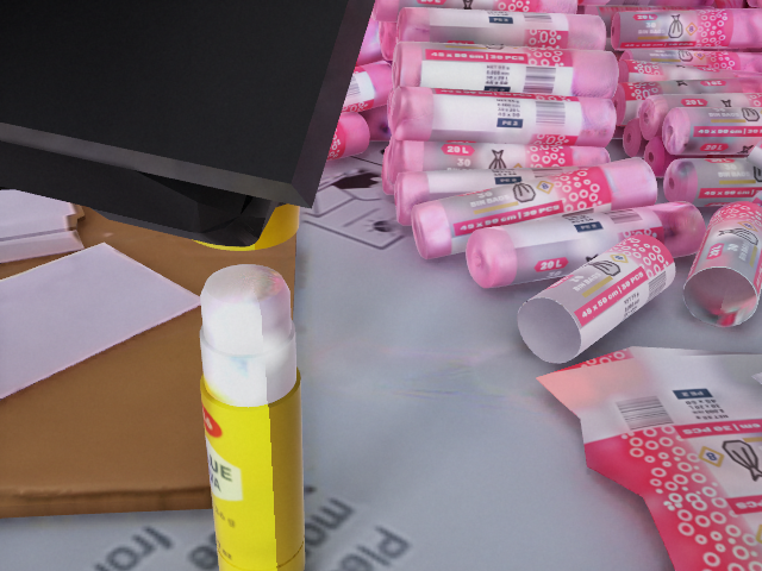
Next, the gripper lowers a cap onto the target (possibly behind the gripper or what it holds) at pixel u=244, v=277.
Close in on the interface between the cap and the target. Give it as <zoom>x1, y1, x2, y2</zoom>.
<zoom>150, 140, 350, 340</zoom>
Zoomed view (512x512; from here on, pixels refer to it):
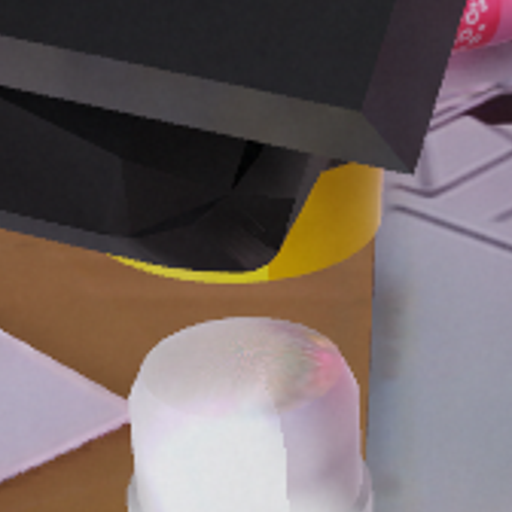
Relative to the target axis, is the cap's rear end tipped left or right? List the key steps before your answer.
Leading end at [230, 209]
10 mm back along its center line: [230, 102]
If it were straight, that would be at [224, 101]
The difference has a component of 5.8 px right
At about 12.16 px/mm, that's 5.8 / 12.16 = 0.5 mm
Its rear end leans asin(0.5 / 10) = 3° that way, so its leading end points left
Answer: Right
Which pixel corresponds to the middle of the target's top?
[241, 351]
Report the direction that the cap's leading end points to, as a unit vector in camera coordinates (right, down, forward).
[-0.08, 0.85, 0.52]
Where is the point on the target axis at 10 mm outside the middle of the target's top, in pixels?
[235, 251]
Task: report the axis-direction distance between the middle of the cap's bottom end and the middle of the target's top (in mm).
14.0 mm
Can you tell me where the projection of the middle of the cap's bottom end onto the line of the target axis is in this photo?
[232, 209]
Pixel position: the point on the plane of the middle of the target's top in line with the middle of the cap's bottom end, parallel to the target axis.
[239, 351]
